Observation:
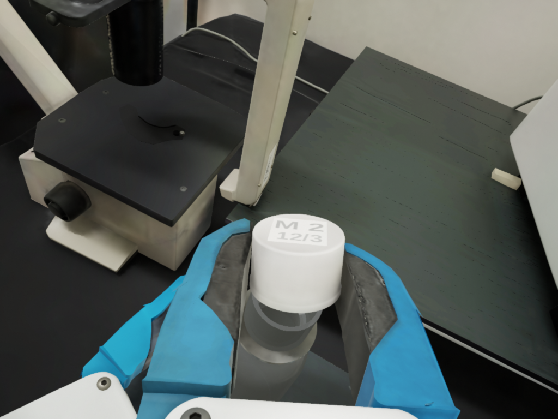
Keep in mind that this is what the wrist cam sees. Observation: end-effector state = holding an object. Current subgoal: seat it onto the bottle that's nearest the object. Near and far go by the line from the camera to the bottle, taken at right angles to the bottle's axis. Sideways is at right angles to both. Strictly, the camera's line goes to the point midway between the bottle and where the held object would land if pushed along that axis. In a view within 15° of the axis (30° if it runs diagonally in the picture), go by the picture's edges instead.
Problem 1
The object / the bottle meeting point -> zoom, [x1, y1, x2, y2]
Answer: [210, 210, 380, 380]
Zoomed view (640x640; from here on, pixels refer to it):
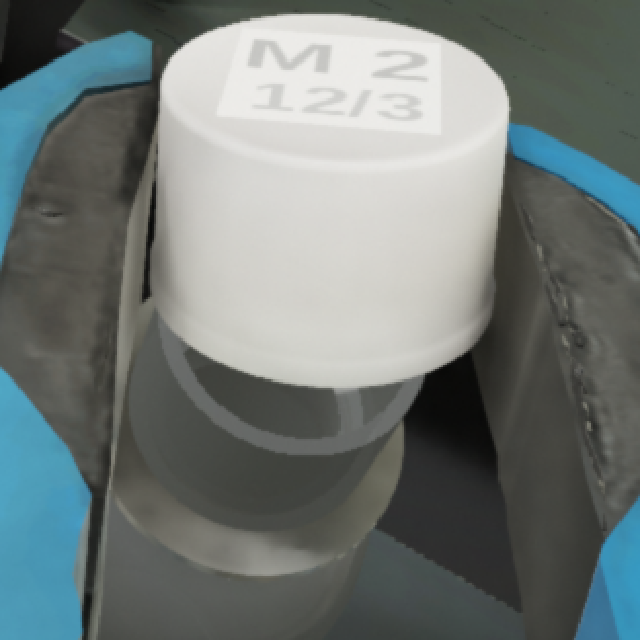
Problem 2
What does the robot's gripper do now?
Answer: Tilt the object's top 19° to the right and 21° toward the viewer, pivoting on its lower end. Then guide it straight on.
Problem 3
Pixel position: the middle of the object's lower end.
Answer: (321, 280)
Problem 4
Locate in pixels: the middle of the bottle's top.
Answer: (295, 323)
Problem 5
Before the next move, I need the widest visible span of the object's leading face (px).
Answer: 345 px
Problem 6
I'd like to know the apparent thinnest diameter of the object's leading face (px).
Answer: 191 px
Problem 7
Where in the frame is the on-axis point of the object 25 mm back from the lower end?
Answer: (333, 94)
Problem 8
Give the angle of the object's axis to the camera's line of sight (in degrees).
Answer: 57°
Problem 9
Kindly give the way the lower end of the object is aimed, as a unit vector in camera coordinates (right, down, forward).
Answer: [-0.04, 0.92, 0.38]
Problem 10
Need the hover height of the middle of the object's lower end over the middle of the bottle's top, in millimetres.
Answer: 11.2 mm
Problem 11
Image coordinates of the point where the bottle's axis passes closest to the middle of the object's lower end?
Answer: (316, 278)
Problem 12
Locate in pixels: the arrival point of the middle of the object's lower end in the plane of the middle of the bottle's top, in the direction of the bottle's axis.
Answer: (299, 324)
